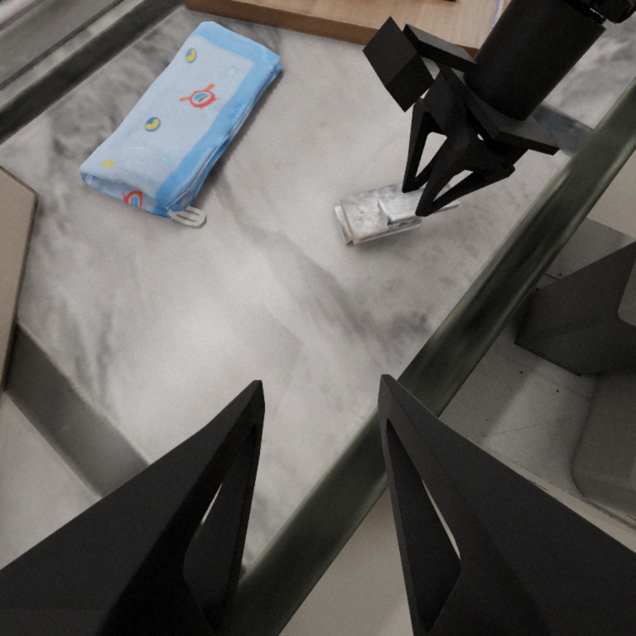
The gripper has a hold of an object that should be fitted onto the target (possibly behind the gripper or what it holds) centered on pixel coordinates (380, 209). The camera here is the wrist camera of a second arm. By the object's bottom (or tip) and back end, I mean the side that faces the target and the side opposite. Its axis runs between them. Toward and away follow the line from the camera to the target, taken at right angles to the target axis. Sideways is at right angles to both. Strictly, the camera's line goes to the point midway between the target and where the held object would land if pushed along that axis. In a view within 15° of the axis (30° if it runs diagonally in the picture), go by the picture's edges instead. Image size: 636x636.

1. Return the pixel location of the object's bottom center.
[416, 206]

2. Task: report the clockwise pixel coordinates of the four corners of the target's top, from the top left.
[340, 197], [405, 180], [422, 220], [354, 239]

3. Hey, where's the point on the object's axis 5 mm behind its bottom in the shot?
[417, 202]

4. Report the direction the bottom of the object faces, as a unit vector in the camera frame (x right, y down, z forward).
[0.07, 0.42, 0.91]

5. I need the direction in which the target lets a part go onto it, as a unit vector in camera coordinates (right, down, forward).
[0.02, 0.25, 0.97]

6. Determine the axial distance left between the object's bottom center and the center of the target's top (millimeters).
10.7 mm

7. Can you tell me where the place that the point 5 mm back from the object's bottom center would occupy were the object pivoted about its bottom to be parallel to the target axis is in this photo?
[418, 203]

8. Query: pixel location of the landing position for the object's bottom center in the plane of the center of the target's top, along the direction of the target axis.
[413, 212]

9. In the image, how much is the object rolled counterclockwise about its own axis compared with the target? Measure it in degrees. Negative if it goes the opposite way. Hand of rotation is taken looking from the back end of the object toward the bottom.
0

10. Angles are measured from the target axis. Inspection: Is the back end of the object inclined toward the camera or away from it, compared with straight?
The back end is inclined 8° away from the camera.

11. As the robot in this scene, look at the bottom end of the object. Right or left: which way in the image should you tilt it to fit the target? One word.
left
